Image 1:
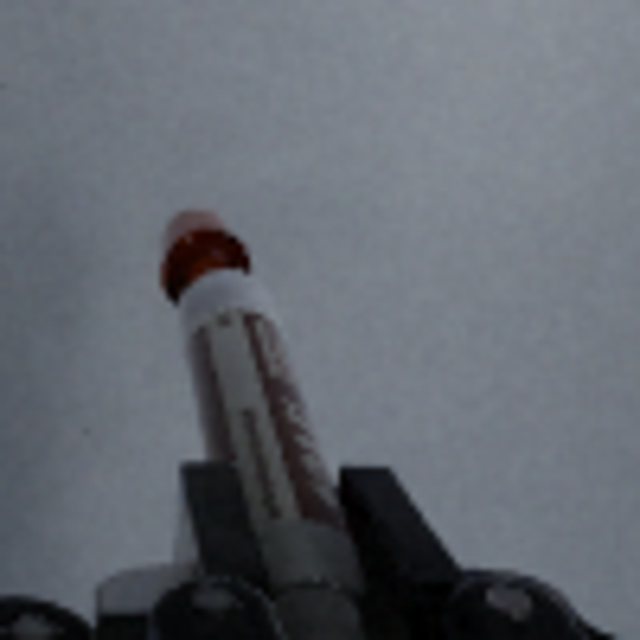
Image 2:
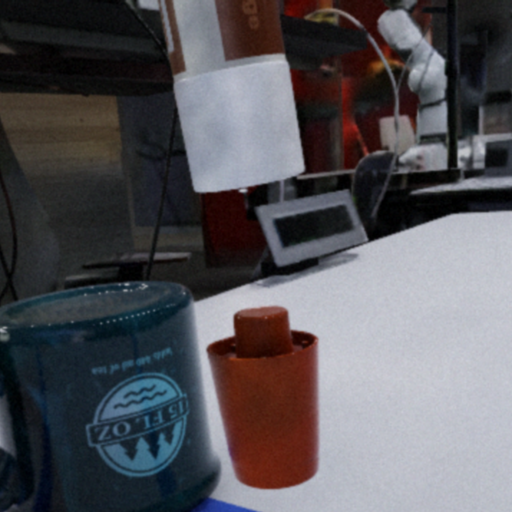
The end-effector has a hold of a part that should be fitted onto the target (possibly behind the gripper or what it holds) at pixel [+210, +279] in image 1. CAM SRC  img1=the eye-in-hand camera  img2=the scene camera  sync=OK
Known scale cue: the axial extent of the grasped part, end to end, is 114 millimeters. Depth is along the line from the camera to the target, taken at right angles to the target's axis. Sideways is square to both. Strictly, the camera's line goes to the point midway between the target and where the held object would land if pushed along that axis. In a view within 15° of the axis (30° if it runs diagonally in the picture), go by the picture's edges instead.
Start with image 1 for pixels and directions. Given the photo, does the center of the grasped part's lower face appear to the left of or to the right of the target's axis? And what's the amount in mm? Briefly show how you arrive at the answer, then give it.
Leading end at (224,312), target at (210,279)
Gap along the axis ≈ 21.0 mm
Pushed straight on, it lands at (211,278)
Its miss has a component of 1.8 px right
Scale that way ≈ 5.02 px/mm
Offset = 1.8 / 5.02 = 0.4 mm
Answer: right, 0.4 mm
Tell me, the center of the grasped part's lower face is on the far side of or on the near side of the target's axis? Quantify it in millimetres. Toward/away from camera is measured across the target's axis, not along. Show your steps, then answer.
Image 1: leading end at (224,312), target at (210,279)
Image 2: leading end at (249,181), target at (260,311)
Let g be the gap along the axis, d the offset away from image 1's camera, and s the offset to the right in image 1
s ≈ 0.4 mm
In image 1 it looks 6.7 mm out along the axis: 0.33 g + 0.95 d = 6.7
In image 2 it looks 20.6 mm out along the axis: 0.98 g - 0.2 d - 0.08 s = 20.6
Solving: g = 21.0 mm, d = -0.2 mm
Answer: near side, 0.2 mm
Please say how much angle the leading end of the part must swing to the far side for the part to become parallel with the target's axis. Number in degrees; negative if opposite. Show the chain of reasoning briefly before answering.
Leading end at (224,312)
50 mm back along its center line: (261,451)
If it were straight, that would be at (267,423)
The difference has a component of 25.3 px to the far side
At about 5.98 px/mm, that's 25.3 / 5.98 = 4.2 mm
Its rear end leans asin(4.2 / 50) = 5° that way, so its leading end points to the near side
Answer: 5
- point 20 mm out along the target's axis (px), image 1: (222,312)
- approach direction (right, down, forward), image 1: [-0.04, -0.40, 0.92]
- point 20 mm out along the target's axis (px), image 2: (247,188)
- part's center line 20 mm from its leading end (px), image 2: (225,48)
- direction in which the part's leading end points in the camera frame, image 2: [0.18, 0.95, 0.26]
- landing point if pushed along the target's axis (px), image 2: (262,310)
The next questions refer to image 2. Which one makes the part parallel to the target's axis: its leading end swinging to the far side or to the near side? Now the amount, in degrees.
near side, 3°
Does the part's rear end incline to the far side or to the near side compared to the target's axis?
near side
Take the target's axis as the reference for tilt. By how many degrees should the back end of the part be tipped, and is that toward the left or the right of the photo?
4°, toward the right.
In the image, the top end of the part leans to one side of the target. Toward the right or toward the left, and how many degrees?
Toward the left, 4°
